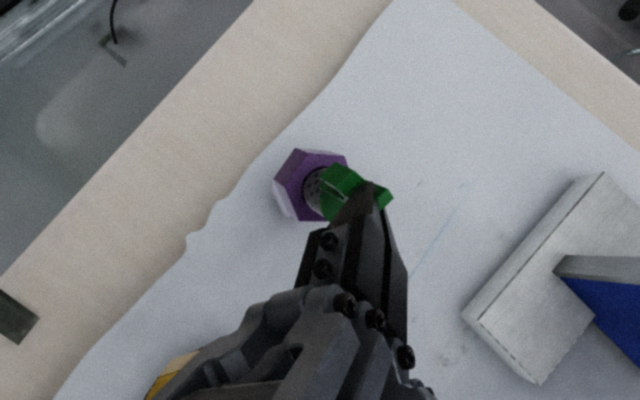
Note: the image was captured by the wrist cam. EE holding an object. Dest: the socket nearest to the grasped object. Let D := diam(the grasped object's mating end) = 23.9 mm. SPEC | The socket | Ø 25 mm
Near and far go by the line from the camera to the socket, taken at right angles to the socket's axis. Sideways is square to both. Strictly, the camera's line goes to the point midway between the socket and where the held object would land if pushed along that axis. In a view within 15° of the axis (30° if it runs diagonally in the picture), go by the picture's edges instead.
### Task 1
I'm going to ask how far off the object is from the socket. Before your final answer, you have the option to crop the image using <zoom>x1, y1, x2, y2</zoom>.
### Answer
<zoom>260, 80, 450, 270</zoom>
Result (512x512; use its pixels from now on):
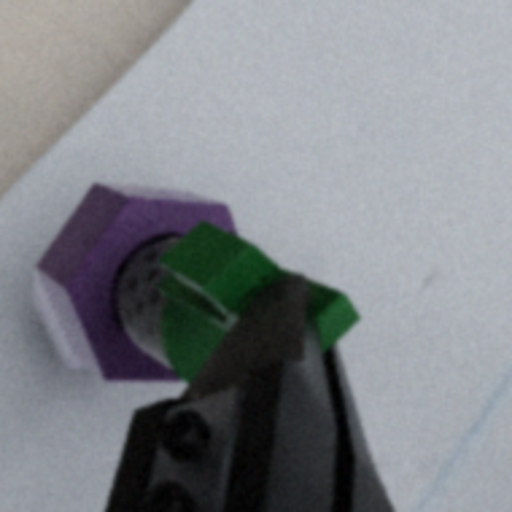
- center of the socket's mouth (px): (168, 294)
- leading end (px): (164, 291)
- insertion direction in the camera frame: [-0.41, -0.26, 0.87]
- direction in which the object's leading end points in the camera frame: [-0.41, -0.25, 0.88]
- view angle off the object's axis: 28 deg
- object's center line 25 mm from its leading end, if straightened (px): (222, 324)
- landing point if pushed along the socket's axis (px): (160, 288)

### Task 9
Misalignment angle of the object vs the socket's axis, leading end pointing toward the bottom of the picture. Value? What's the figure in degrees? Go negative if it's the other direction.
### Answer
1

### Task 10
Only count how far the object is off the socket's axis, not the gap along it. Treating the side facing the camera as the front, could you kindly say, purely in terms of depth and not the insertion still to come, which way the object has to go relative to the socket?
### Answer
Toward the back

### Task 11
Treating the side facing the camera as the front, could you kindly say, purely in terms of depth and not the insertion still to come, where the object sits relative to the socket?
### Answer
In front of it
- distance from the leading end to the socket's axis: 0.0021 m
